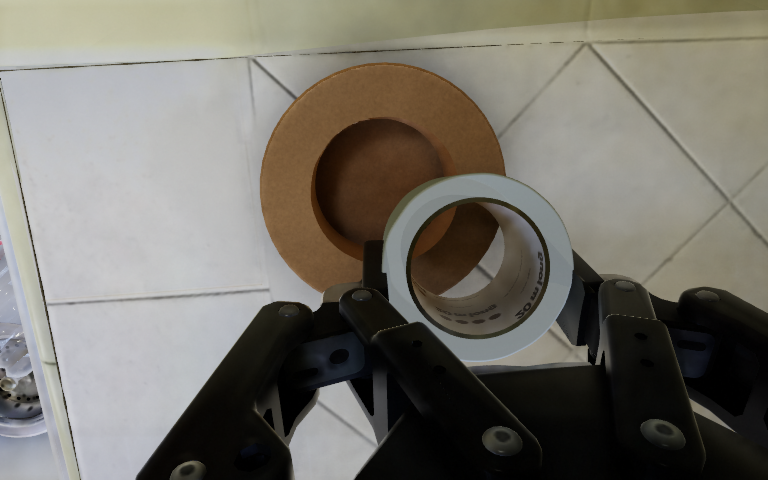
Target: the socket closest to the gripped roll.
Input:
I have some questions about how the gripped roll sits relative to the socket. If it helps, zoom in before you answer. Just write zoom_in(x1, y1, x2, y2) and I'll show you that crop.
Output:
zoom_in(170, 20, 630, 480)
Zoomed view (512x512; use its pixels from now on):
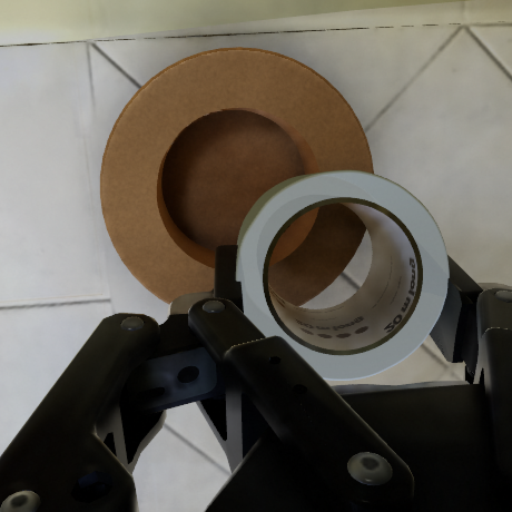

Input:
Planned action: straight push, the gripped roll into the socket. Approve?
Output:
Not yet. Swing the gripped roll's tail end 5 degrees to the right and 7 degrees toward the bottom of the picture, pivoting on its leading end. Move the gripped roll 26.7 mm to the left and 21.5 mm toward the top of the picture. Then slide it straight in.
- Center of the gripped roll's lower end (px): [316, 254]
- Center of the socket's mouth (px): [239, 192]
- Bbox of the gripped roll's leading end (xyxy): [236, 173, 396, 332]
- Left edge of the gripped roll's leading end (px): [235, 255]
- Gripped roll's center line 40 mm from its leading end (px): [337, 273]
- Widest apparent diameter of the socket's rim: 166 px
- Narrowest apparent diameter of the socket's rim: 163 px
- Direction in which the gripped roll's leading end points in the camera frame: [0.00, -0.11, 0.99]
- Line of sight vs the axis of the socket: 9 degrees

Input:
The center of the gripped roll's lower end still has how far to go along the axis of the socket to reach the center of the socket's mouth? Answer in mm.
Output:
Hard to tell from nearly end-on: probably 0 to 13 mm. A side view would help.
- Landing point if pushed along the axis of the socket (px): [312, 250]
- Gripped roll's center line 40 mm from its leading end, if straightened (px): [348, 289]
